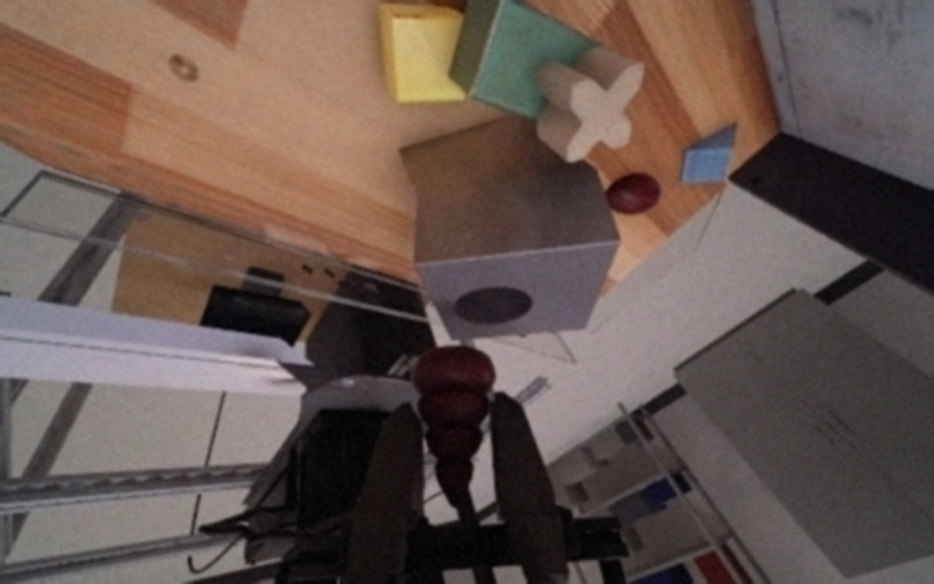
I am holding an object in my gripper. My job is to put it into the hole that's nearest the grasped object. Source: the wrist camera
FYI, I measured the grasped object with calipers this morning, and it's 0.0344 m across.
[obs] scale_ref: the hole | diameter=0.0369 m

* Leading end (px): (453, 359)
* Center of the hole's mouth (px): (492, 307)
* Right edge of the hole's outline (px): (532, 305)
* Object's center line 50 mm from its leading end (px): (454, 498)
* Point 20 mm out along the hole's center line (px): (496, 347)
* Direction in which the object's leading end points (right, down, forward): [-0.03, -0.78, 0.62]
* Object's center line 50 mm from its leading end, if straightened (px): (455, 499)
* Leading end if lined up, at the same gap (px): (497, 360)
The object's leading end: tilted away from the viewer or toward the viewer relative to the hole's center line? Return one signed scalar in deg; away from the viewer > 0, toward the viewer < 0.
8
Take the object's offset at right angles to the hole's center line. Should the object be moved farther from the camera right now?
Yes
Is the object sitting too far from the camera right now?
No
